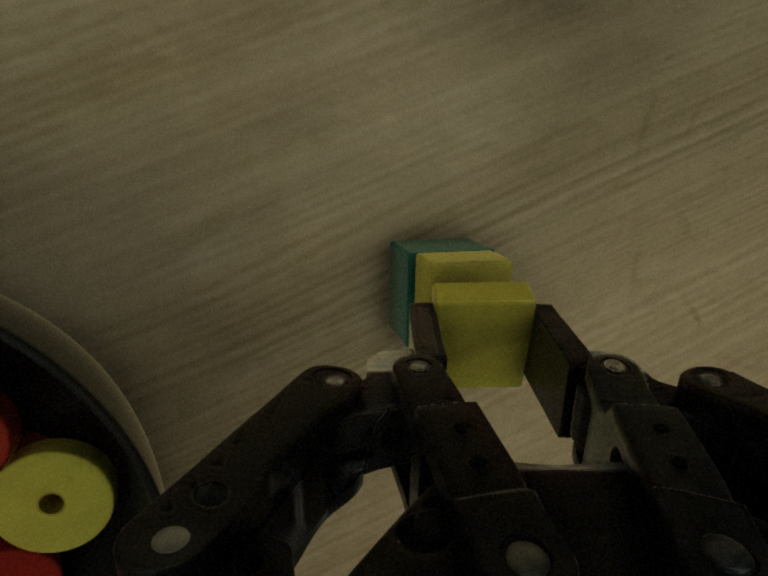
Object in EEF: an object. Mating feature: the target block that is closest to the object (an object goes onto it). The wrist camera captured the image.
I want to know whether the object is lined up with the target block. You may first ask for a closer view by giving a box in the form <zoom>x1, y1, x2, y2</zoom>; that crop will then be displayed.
<zoom>390, 250, 630, 490</zoom>
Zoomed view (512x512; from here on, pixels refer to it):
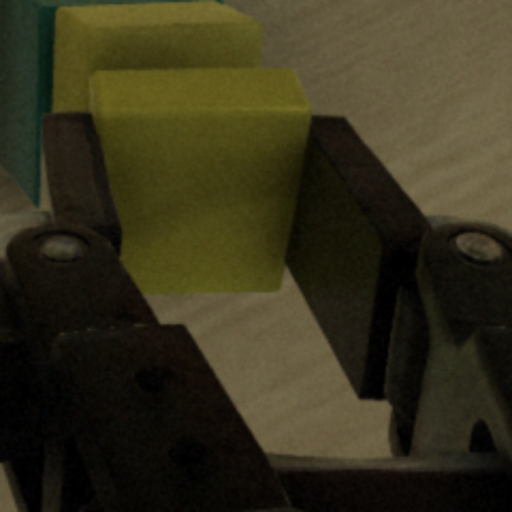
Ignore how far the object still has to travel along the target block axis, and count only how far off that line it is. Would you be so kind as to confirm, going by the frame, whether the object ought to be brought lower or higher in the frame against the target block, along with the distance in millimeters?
Higher, 1.6 mm
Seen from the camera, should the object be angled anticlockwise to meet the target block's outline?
No
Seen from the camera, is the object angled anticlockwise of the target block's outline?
Yes
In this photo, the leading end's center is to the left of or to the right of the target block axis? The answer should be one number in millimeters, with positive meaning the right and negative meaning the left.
-2.5
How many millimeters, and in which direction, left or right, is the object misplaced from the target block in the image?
2.5 mm, left
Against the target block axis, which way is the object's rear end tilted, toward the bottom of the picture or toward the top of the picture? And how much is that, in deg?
18 degrees down
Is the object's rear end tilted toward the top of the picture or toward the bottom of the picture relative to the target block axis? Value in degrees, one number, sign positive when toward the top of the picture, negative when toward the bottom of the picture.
-18
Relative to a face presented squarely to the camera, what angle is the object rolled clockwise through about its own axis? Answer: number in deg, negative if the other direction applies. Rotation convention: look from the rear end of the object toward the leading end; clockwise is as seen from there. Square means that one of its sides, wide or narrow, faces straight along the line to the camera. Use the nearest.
+17
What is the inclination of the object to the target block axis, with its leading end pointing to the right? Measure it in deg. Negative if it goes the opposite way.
+13
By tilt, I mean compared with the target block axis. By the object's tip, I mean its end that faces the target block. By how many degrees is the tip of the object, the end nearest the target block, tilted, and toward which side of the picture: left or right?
13° to the right
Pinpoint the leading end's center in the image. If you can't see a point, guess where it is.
[182, 160]
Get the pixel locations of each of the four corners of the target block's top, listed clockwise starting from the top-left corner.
[89, 28], [266, 20], [250, 223], [81, 238]
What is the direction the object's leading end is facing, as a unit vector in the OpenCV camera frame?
[-0.03, -0.55, 0.84]
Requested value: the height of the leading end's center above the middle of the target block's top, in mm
9.0
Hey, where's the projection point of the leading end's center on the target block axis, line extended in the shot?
[198, 148]
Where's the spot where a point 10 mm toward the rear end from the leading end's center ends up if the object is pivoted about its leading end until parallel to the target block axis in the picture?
[212, 184]
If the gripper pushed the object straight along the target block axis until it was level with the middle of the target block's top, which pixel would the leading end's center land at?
[157, 141]
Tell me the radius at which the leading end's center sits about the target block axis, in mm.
3.0
